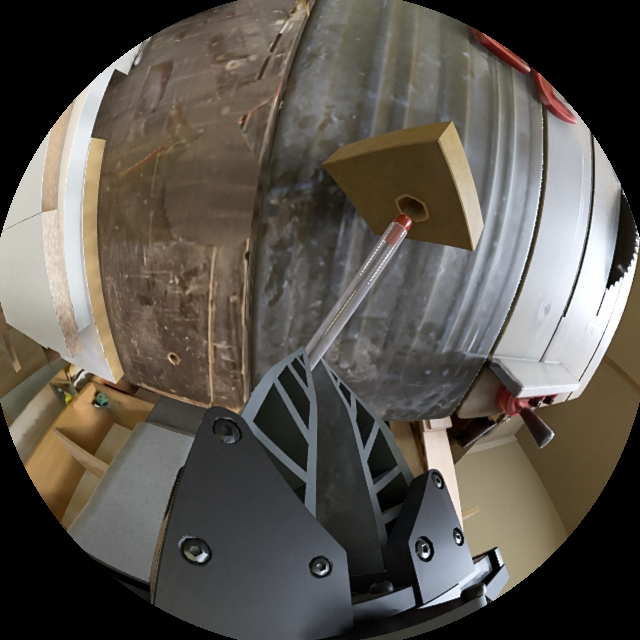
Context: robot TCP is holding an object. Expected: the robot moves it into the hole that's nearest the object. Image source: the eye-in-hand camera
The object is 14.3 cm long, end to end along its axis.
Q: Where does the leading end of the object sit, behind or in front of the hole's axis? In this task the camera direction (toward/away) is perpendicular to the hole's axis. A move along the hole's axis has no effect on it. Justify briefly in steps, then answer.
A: Leading end at (406, 217), hole at (411, 208)
Gap along the axis ≈ 7.7 mm
Pushed straight in, it lands at (413, 205)
Its miss has a component of 3.3 px toward the viewer
Scale that way ≈ 1.41 px/mm
Offset = 3.3 / 1.41 = 2.3 mm
Answer: in front
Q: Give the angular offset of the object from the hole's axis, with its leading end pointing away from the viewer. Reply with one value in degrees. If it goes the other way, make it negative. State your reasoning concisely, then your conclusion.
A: If it were straight, the object would be seen about 53° from end-on
It's seen about 66° from end-on
Its back end leans 66 - 53 = 13° away from the viewer, so its leading end points toward the viewer
Answer: -13
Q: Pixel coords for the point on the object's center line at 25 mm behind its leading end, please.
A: (373, 265)
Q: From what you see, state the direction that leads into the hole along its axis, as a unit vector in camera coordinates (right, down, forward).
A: [0.57, -0.82, 0.05]
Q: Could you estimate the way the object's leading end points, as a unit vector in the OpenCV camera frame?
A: [0.56, -0.81, -0.16]
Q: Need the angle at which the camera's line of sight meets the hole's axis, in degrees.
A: 51
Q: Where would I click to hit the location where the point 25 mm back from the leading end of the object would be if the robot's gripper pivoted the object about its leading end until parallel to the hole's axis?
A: (376, 262)
